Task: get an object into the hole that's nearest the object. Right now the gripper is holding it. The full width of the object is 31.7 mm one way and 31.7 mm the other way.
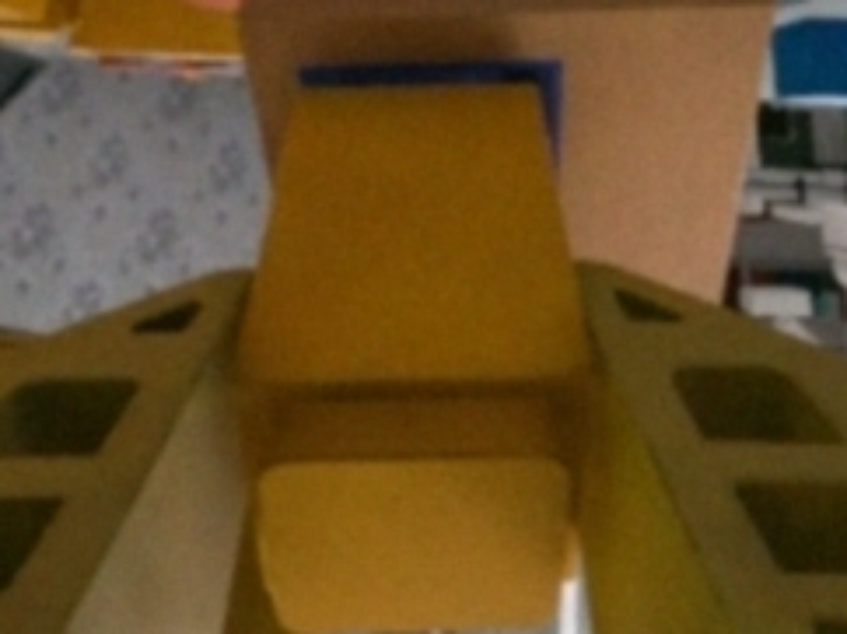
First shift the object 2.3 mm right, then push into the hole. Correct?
No. Swing the object's tail end 5 degrees farther from the camera, pivoting on its leading end. Turn it 2 degrees counterclockwise, as seen from its tail end. Then make that move, and push it straight in.
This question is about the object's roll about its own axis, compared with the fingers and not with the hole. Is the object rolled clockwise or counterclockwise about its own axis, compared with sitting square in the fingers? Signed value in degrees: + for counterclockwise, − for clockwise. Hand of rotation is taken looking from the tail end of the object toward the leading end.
1
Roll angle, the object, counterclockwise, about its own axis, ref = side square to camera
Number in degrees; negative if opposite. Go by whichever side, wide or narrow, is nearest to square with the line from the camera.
1
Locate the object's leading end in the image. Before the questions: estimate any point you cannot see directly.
[418, 178]
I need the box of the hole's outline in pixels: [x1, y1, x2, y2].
[307, 66, 552, 236]
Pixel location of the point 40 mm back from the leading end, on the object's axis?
[417, 510]
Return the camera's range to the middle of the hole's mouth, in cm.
12.1 cm
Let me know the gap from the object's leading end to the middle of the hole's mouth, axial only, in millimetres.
3.8 mm
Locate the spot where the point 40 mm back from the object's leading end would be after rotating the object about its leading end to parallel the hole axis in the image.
[407, 531]
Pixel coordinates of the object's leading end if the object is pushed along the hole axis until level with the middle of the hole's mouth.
[419, 156]
